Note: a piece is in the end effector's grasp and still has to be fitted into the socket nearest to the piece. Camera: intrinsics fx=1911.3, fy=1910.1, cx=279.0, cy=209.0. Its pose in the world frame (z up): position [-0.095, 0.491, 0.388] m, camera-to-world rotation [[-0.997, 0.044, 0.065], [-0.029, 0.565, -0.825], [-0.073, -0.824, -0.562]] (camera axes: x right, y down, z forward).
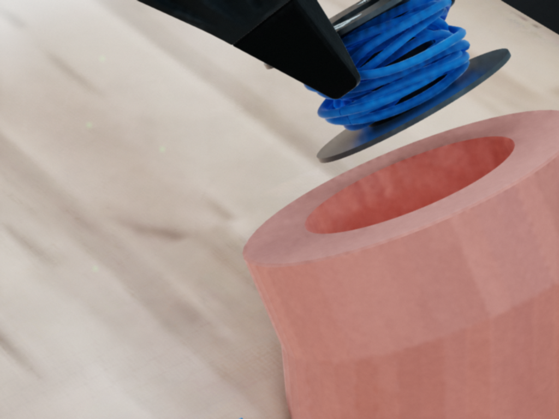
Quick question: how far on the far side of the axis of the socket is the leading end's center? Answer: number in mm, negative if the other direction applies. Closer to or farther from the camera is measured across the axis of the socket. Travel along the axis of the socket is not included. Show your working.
Leading end at [414, 107], socket at [408, 183]
Gap along the axis ≈ 20.2 mm
Pushed straight in, it lands at [436, 163]
Its miss has a component of 8.1 px farther from the camera
Scale that way ≈ 0.69 px/mm
Offset = 8.1 / 0.69 = 11.7 mm
Answer: 11.7
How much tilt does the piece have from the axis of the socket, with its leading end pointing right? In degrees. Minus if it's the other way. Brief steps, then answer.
Leading end at [414, 107]
30 mm back along its center line: [369, 27]
If it were straight, that would be at [379, 22]
The difference has a component of 11.7 px left
At about 3.11 px/mm, that's 11.7 / 3.11 = 3.8 mm
Its tail end leans asin(3.8 / 30) = 7° that way, so its leading end points right
Answer: 7
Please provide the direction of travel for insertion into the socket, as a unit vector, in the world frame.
[-0.33, 0.32, -0.89]
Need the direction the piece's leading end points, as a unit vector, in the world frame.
[-0.45, 0.36, -0.82]
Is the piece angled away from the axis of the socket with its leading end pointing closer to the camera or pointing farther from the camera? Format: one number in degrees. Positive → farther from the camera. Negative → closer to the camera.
-4
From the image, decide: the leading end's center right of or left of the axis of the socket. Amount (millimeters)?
right, 10.9 mm
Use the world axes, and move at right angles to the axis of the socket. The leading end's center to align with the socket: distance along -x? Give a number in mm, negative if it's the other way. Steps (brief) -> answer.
Move right ≈ -10.9 mm, along [-0.94, -0.18, 0.28]
Move farther from the camera ≈ -11.7 mm, along [0.07, -0.93, -0.36]
x: -10.9 × -0.94 + -11.7 × 0.07 = 9.4 mm
Answer: -9.4
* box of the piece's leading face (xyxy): [319, 53, 510, 163]
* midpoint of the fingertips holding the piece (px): [392, 54]
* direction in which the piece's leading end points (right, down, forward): [0.49, 0.86, 0.14]
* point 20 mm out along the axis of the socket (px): [385, 127]
